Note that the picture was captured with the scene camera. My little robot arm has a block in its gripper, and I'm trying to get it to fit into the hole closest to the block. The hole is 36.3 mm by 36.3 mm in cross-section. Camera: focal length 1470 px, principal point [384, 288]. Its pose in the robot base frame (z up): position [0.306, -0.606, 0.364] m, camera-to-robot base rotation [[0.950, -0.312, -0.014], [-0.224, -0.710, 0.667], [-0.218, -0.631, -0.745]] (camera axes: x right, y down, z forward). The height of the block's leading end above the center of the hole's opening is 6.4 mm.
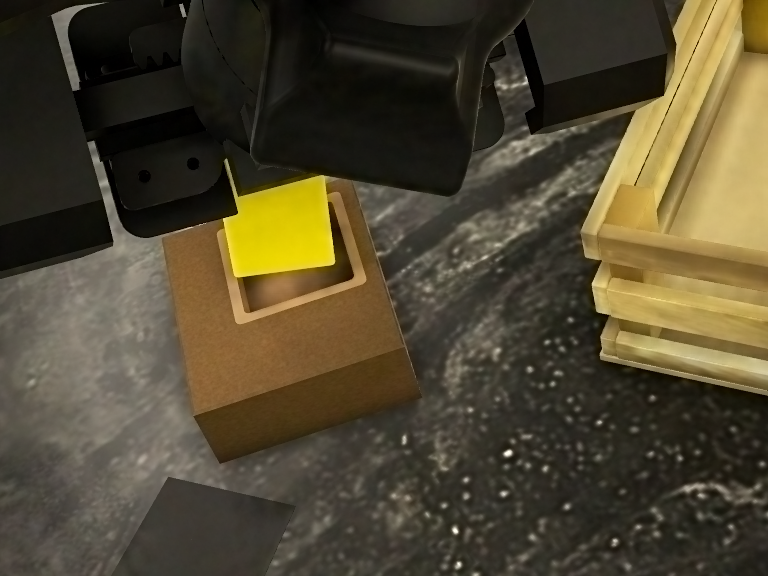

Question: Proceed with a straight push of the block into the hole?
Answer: No. Swing the block's rear end 10 degrees left and 4 degrees to the near side, pivoting on its leading end. Twist it 6 degrees counterclockwise, as seen from its rear end. Move the block 1.9 mm to the near side. Then guide it straight in.
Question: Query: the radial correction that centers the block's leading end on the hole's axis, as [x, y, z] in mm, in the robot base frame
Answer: [0.3, -1.9, 0.0]
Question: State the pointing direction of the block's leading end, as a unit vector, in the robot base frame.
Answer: [-0.17, -0.09, -0.98]
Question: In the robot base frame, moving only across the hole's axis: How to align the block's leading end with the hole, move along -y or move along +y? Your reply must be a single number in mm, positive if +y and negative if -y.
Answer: -1.9
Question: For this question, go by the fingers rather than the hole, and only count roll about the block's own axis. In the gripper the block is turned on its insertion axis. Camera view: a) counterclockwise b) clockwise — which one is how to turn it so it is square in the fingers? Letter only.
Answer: a
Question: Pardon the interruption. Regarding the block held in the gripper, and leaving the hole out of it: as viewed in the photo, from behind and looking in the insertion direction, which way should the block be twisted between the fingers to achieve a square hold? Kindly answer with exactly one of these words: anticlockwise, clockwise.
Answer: anticlockwise
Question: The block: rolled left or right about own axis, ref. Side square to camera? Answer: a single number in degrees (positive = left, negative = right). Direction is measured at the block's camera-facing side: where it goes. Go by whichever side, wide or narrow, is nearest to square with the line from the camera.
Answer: 2
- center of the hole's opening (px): [289, 256]
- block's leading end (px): [281, 239]
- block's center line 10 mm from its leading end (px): [278, 214]
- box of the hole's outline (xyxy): [227, 200, 355, 314]
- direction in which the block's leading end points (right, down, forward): [0.07, 0.74, 0.67]
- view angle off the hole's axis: 44 degrees
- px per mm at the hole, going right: 3.1
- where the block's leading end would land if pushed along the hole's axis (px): [287, 252]
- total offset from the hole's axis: 1.9 mm
